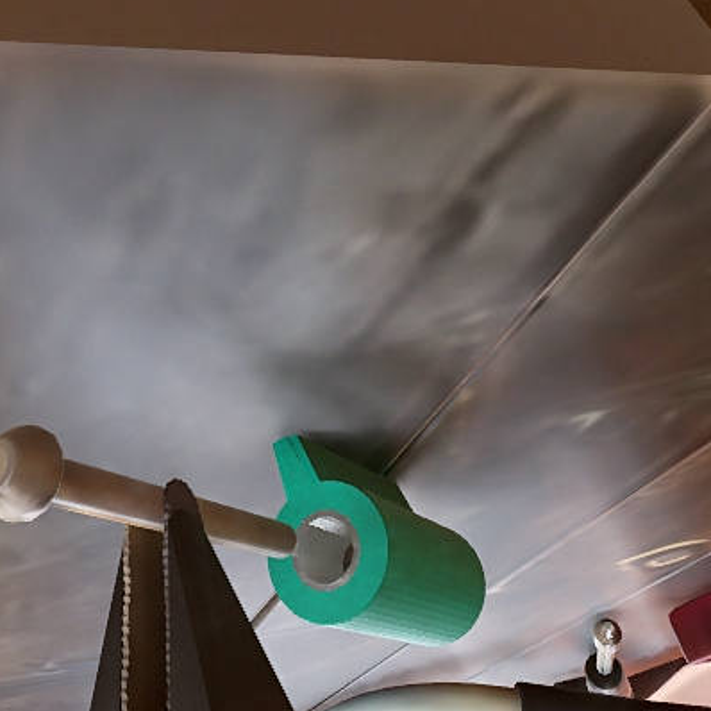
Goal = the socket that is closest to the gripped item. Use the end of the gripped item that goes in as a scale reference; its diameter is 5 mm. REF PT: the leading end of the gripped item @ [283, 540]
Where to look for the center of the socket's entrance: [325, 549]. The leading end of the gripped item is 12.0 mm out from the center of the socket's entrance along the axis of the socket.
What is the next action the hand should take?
It's lined up and straight, so guide it straight in.
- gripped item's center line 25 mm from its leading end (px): [177, 513]
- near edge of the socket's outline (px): [353, 558]
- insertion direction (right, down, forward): [0.57, 0.40, 0.72]
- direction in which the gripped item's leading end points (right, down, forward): [0.56, 0.37, 0.74]
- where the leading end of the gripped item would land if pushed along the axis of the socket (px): [324, 553]
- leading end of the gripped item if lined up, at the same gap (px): [284, 536]
